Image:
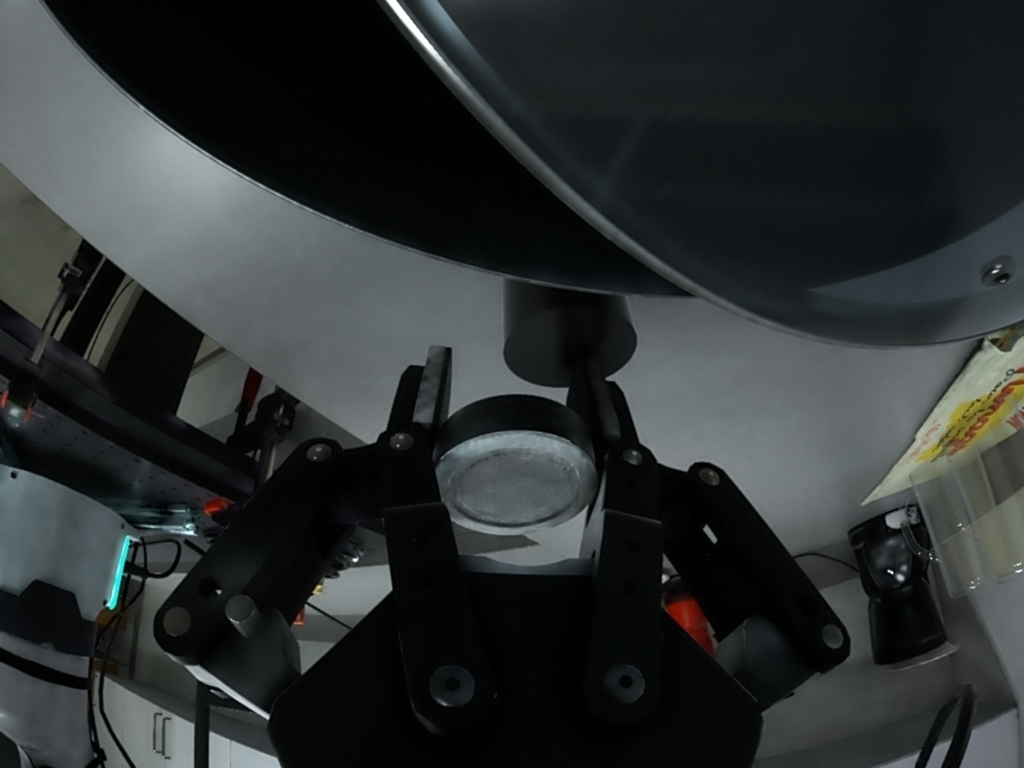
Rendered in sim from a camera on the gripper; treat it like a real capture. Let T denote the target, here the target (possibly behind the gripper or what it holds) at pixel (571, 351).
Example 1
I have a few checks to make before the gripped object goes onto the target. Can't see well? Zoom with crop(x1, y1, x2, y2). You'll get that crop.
crop(200, 200, 660, 660)
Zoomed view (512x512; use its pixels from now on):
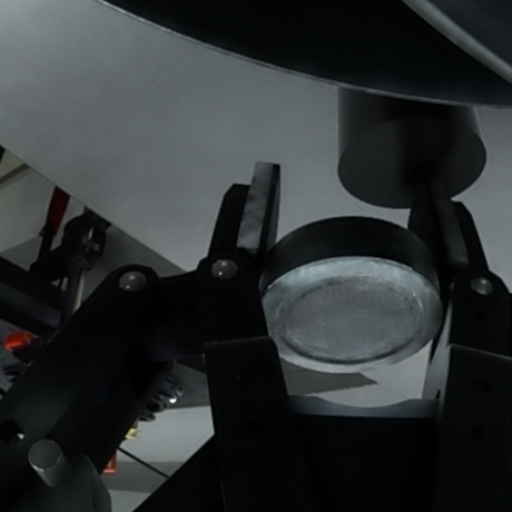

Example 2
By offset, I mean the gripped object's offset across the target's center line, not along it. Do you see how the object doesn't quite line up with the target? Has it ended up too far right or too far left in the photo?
It's ended up too far left.

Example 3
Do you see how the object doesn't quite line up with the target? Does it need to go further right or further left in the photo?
It needs to go further right.

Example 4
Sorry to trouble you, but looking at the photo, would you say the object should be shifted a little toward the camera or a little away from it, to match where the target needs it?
away

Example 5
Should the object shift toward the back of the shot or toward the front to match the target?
Toward the back

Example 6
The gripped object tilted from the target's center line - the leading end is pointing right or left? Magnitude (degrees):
1° left

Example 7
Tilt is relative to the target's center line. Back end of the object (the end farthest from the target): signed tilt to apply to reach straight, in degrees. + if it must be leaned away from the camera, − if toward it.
15°

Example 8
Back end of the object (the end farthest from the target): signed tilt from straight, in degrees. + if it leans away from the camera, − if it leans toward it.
-15°

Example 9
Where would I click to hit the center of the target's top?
(413, 168)

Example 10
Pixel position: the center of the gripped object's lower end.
(348, 280)

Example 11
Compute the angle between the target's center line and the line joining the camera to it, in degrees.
53

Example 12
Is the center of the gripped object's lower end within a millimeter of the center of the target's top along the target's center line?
no

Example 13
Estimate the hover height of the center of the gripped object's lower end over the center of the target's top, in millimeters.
33.4

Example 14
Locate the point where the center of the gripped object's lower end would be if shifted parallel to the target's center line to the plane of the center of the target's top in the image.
(343, 167)

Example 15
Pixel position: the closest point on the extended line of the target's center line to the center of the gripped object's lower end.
(427, 280)
